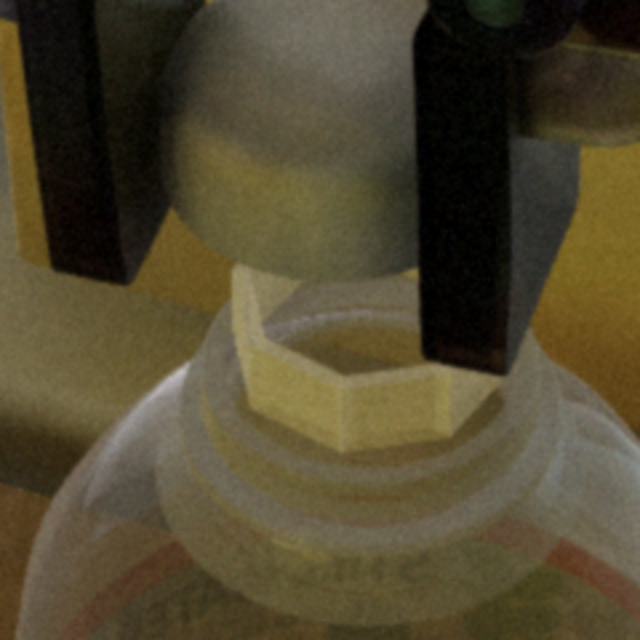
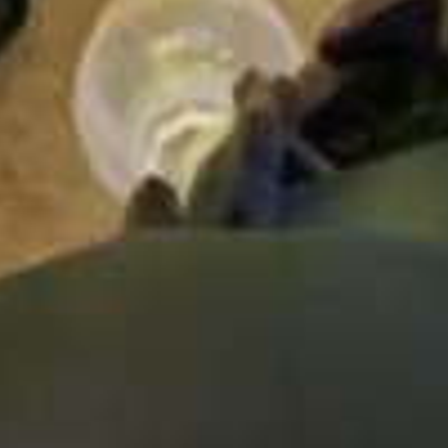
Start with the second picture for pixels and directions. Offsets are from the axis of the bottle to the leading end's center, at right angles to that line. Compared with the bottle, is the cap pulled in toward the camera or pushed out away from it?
Pushed out

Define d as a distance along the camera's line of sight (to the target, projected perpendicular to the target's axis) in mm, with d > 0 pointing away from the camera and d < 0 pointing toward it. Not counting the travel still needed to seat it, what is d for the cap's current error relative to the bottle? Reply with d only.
1.8

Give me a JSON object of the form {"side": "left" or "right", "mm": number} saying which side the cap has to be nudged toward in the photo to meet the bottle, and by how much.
{"side": "left", "mm": 8.9}
